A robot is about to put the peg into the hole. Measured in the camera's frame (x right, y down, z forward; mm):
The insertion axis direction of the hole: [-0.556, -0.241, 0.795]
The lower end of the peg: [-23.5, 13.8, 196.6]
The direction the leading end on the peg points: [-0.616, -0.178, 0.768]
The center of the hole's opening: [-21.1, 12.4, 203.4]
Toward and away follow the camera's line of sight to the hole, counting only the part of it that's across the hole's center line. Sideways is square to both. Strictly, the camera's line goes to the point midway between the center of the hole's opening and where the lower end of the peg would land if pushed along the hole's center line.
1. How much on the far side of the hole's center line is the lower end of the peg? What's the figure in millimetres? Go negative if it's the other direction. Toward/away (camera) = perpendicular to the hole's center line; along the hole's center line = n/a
-4.9

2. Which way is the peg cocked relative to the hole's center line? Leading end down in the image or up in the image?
Down

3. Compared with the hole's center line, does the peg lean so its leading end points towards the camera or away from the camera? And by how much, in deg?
Towards, 1°
